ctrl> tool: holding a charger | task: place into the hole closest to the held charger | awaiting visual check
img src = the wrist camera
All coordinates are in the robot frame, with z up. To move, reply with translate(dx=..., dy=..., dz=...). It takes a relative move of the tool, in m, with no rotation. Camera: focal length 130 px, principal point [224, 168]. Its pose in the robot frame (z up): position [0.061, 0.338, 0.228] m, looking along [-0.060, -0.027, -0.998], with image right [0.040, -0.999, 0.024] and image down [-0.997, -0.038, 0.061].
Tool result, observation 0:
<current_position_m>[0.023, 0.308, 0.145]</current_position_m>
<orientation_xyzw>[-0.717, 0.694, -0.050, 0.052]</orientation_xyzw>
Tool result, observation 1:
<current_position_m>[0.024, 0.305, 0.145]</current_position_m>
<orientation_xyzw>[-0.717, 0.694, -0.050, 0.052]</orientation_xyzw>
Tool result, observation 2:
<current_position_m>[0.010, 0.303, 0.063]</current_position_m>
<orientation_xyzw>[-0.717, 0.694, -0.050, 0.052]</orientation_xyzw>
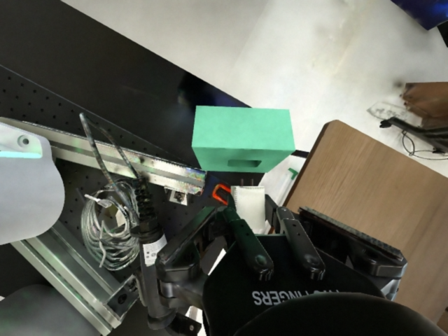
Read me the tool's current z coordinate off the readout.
0.063 m
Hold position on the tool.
translate(dx=0.000, dy=0.000, dz=0.000)
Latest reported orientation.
[-0.717, 0.694, -0.050, 0.052]
